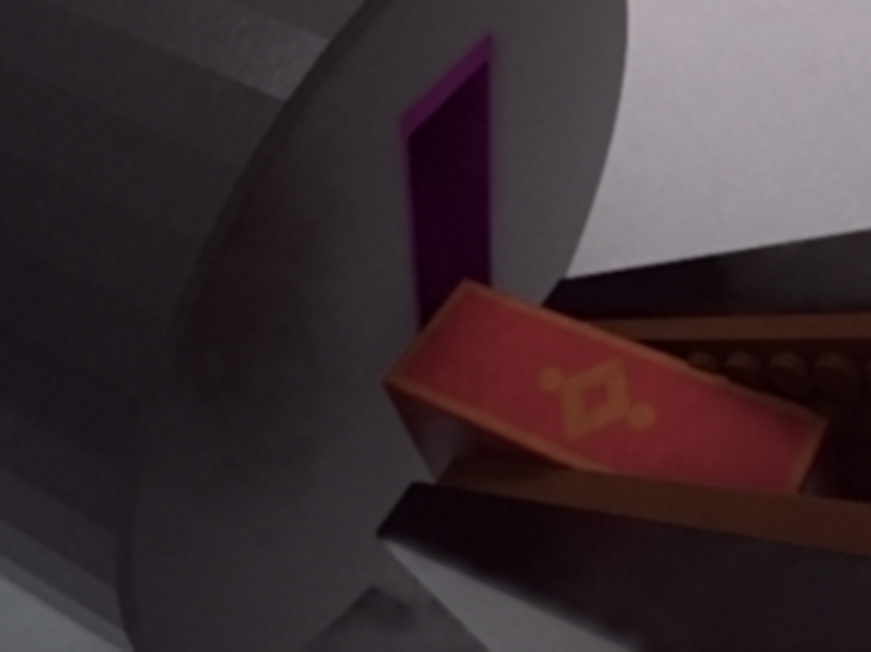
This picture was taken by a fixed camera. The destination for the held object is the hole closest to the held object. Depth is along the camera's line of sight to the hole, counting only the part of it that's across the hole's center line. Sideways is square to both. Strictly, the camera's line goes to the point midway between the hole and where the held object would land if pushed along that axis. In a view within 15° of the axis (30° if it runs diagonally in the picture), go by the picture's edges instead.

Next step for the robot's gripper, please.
Swing the held object's rear end 2° toward the bottom of the picture and 13° further from the camera, pivoting on its leading end. Turn it 6° clockwise, as seen from its rear end. Shift the held object 15.1 mm toward the top of the picture. Then guide it straight in.

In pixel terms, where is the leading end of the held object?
(492, 474)

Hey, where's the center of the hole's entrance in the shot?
(456, 265)

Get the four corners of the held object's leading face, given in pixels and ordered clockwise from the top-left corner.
(464, 275), (571, 538), (515, 635), (378, 381)

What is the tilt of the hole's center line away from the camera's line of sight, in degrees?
68°

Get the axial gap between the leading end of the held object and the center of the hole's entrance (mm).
12.4 mm

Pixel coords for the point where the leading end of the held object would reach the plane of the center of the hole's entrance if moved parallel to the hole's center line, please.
(377, 415)
